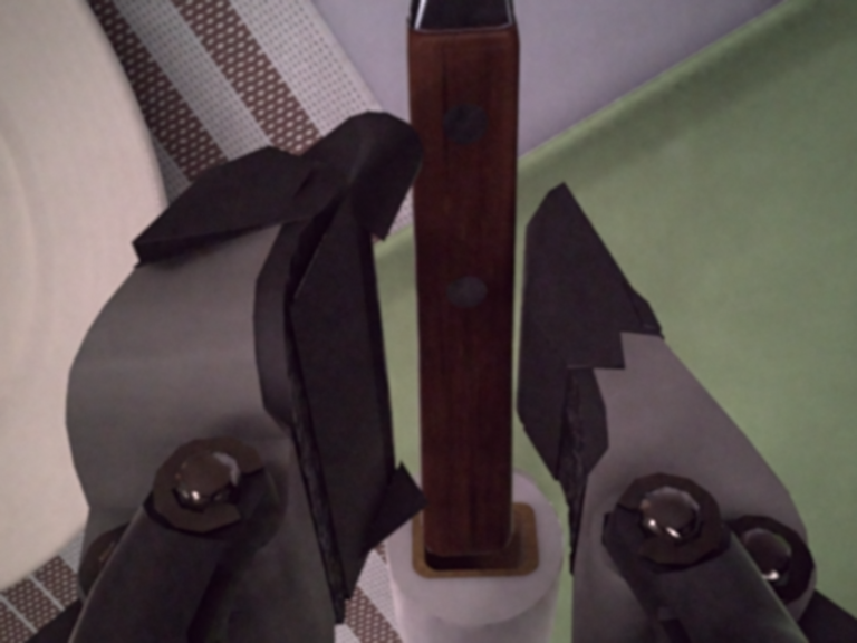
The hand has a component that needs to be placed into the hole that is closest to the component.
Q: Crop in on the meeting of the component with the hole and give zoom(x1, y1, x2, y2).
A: zoom(330, 193, 780, 643)
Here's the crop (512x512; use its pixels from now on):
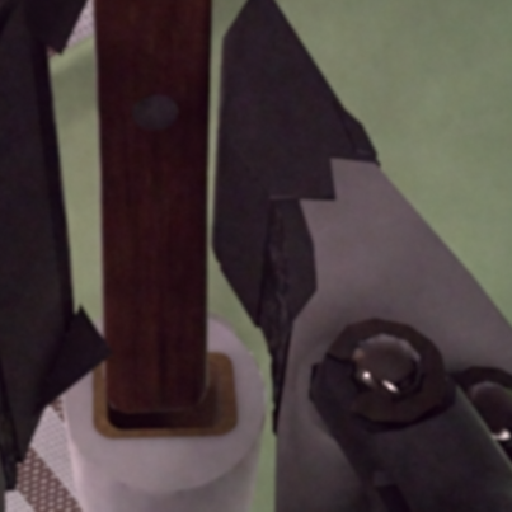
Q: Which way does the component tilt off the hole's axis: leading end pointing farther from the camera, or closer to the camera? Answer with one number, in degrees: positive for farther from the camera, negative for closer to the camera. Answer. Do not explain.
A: -8
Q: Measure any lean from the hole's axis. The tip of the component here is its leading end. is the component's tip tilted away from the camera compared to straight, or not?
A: no
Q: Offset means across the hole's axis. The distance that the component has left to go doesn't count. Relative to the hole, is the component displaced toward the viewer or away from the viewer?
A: Toward the viewer
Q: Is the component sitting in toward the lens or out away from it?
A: in
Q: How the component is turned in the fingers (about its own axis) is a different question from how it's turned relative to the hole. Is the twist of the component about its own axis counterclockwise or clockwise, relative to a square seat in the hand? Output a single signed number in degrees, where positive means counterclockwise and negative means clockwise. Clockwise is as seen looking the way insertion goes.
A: +4
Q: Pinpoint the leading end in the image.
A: [154, 392]
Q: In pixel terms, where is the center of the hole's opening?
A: [164, 394]
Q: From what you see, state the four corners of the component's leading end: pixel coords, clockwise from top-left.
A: [111, 373], [194, 368], [200, 411], [114, 417]
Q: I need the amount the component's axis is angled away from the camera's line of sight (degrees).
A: 36
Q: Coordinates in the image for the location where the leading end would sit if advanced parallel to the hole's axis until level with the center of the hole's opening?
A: [155, 437]
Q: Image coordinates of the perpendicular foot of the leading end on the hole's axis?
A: [163, 347]
